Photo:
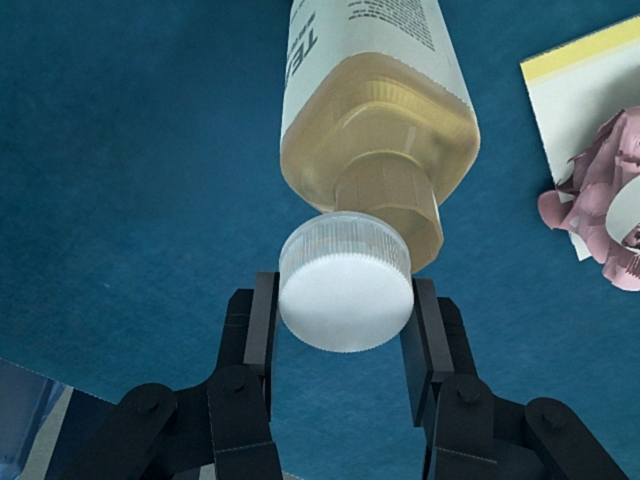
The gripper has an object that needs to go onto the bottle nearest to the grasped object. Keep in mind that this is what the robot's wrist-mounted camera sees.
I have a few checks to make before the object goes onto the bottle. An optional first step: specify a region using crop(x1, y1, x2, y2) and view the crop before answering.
crop(170, 80, 510, 420)
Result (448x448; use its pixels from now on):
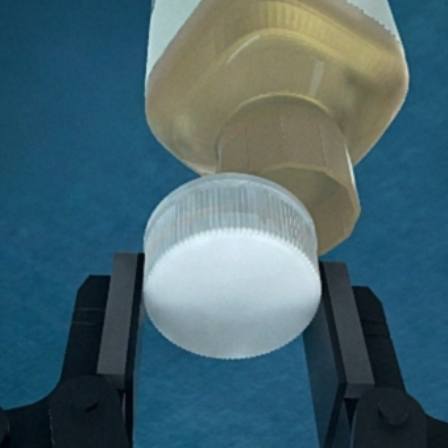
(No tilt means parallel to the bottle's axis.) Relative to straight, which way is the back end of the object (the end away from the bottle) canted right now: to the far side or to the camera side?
Camera side
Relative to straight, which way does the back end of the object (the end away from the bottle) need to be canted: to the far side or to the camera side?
Far side
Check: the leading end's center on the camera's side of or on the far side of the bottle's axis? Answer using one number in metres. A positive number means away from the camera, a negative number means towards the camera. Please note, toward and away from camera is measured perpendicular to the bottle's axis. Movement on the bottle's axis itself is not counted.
0.0010
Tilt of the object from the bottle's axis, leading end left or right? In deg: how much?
left, 1°
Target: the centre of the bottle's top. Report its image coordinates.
(288, 215)
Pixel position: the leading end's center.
(229, 243)
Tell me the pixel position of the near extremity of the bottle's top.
(286, 162)
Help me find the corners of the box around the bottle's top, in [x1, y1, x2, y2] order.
[217, 162, 360, 262]
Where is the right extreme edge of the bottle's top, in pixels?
(360, 210)
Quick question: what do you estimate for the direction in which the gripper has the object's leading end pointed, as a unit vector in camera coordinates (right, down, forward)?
[0.01, -0.59, 0.80]
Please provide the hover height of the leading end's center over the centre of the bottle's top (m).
0.0063 m
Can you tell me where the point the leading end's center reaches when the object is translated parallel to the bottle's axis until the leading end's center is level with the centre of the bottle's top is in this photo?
(228, 223)
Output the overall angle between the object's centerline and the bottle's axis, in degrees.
9°
